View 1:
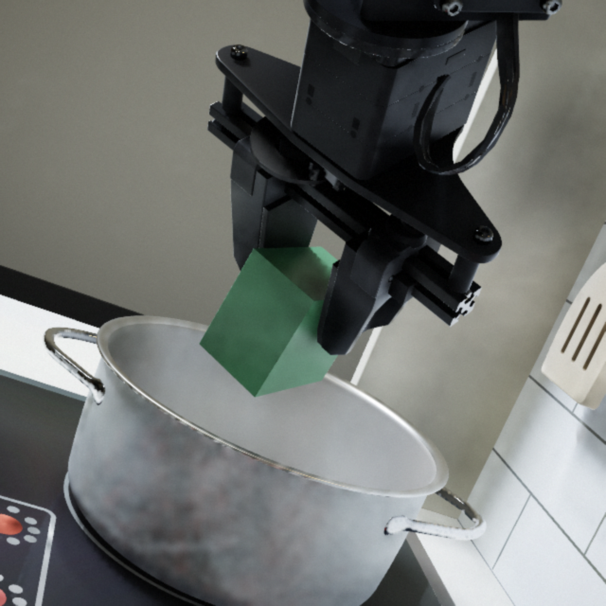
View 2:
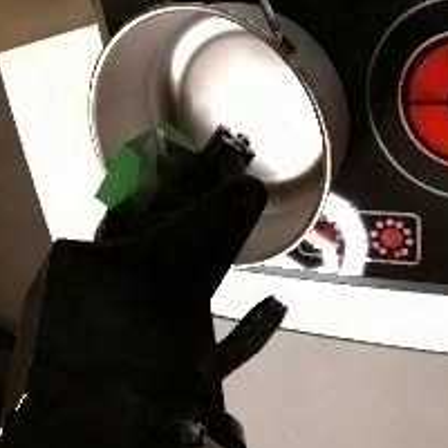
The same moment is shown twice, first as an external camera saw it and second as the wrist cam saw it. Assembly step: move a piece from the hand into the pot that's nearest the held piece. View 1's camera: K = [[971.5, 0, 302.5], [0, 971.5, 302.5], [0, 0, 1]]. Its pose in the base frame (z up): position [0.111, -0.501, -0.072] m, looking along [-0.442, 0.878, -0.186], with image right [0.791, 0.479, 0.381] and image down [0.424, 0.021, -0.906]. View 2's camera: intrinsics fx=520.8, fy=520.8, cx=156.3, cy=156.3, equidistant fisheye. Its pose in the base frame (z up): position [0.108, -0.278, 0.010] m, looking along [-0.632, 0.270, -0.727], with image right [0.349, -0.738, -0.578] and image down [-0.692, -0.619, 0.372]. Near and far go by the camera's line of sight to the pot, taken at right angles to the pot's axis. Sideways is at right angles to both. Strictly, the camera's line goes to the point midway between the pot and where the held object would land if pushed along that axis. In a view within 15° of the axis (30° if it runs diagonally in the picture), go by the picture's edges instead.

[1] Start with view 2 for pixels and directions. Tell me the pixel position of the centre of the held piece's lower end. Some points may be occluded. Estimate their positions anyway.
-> (186, 172)
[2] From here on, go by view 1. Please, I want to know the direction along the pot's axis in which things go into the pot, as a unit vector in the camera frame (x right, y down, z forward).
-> [-0.38, 0.91, 0.19]
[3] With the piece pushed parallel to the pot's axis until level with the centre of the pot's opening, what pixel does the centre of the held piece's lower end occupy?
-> (252, 386)
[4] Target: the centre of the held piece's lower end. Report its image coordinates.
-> (262, 363)
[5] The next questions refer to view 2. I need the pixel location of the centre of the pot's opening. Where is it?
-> (194, 145)
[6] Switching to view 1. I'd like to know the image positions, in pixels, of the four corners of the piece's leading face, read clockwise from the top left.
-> (198, 343), (269, 332), (321, 380), (254, 397)
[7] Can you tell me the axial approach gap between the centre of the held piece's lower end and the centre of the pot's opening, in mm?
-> 8 mm
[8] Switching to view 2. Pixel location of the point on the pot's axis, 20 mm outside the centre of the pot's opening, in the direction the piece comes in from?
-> (167, 163)
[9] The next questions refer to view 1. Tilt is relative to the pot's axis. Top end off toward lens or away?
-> toward
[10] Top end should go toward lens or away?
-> away
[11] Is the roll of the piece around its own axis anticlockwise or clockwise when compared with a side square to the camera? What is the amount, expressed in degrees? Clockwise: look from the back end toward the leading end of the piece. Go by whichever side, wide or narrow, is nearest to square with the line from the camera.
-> clockwise, 25°
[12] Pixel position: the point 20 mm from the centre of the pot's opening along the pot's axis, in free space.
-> (300, 339)
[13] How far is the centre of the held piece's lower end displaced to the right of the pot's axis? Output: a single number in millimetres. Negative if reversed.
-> -8
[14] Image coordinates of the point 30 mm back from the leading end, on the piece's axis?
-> (308, 288)
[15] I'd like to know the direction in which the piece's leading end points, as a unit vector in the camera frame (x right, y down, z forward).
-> [-0.49, 0.79, 0.37]
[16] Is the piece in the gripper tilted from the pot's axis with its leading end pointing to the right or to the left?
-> left
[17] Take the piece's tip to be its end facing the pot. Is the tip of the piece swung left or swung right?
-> It's swung left.
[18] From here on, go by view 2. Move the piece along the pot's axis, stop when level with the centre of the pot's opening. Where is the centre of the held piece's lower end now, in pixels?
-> (196, 164)
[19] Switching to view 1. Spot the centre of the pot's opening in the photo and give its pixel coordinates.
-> (276, 395)
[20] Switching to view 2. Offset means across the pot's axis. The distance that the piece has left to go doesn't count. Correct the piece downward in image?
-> No
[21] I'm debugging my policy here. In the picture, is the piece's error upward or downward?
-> Downward
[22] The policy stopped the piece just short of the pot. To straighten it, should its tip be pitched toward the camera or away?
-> Its tip should be pitched toward the camera.
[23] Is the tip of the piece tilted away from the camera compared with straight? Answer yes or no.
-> yes
